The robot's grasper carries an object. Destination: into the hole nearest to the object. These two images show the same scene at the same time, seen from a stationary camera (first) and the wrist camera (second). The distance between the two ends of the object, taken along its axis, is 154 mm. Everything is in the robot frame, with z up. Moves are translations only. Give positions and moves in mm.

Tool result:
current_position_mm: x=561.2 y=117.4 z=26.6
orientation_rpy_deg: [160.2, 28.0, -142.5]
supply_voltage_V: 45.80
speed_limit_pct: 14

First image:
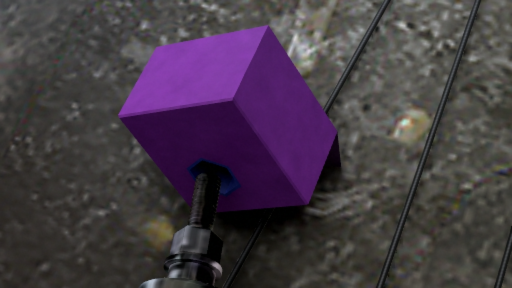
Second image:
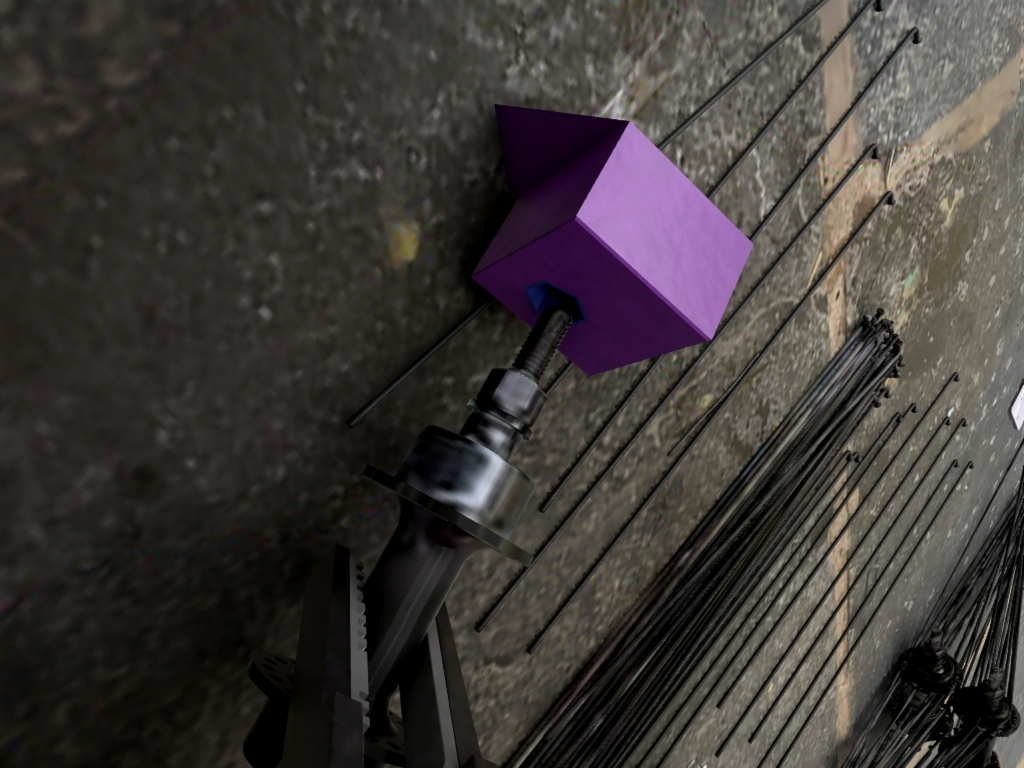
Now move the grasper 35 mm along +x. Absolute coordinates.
x=596.2 y=117.4 z=26.6

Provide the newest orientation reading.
[160.2, 28.0, -142.5]
